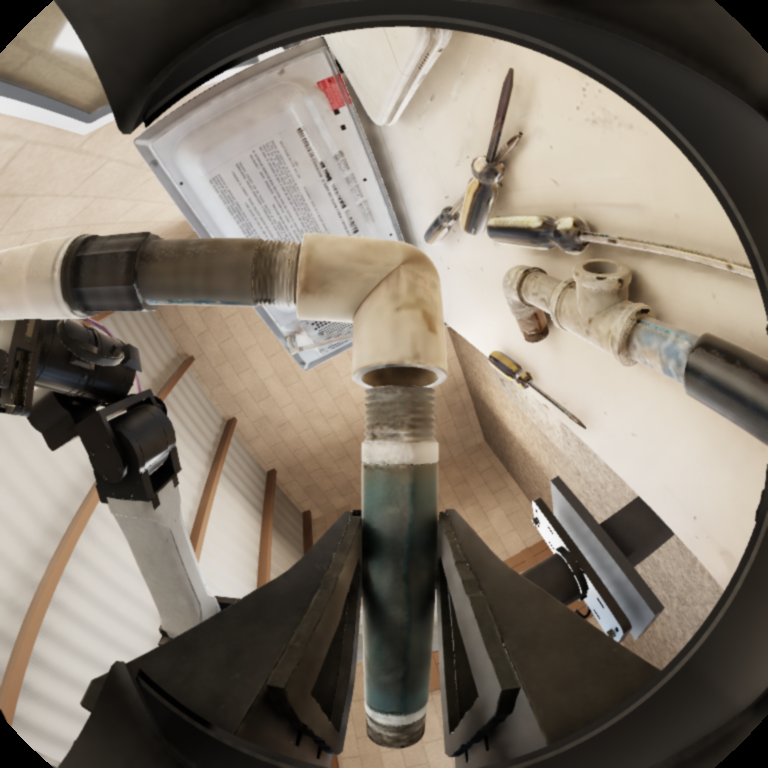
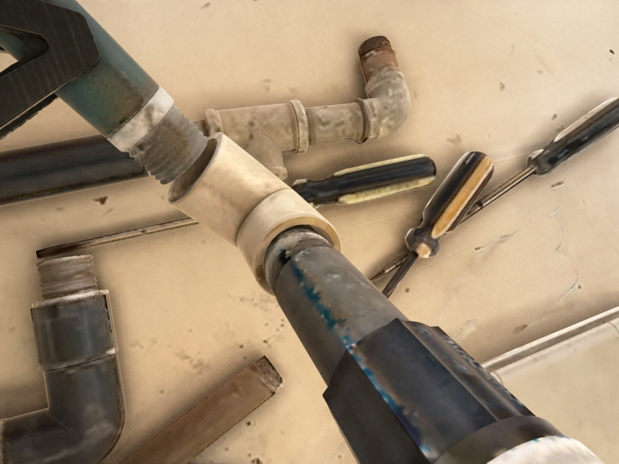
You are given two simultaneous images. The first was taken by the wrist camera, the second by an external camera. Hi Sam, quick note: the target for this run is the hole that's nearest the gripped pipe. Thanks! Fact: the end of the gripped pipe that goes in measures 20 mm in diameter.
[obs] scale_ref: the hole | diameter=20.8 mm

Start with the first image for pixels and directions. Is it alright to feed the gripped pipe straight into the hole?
No. Swing the gripped pipe's back end 7 degrees closer to the camera, pivoting on its leading end. Then slide it straight in.
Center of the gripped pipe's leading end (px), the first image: (400, 390)
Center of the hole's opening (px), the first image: (399, 379)
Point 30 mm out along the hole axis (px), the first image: (401, 486)
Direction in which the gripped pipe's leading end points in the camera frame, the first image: [0.00, -0.99, 0.15]
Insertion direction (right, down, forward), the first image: [0.00, -0.96, 0.28]
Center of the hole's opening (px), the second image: (194, 166)
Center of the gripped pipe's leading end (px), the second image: (184, 160)
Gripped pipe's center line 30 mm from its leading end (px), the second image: (103, 83)
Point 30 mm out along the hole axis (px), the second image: (105, 102)
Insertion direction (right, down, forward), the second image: [0.68, 0.52, 0.52]
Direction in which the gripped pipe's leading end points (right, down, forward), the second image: [0.60, 0.62, 0.51]
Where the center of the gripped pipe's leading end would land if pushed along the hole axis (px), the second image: (193, 167)
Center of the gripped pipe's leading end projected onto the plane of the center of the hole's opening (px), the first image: (399, 378)
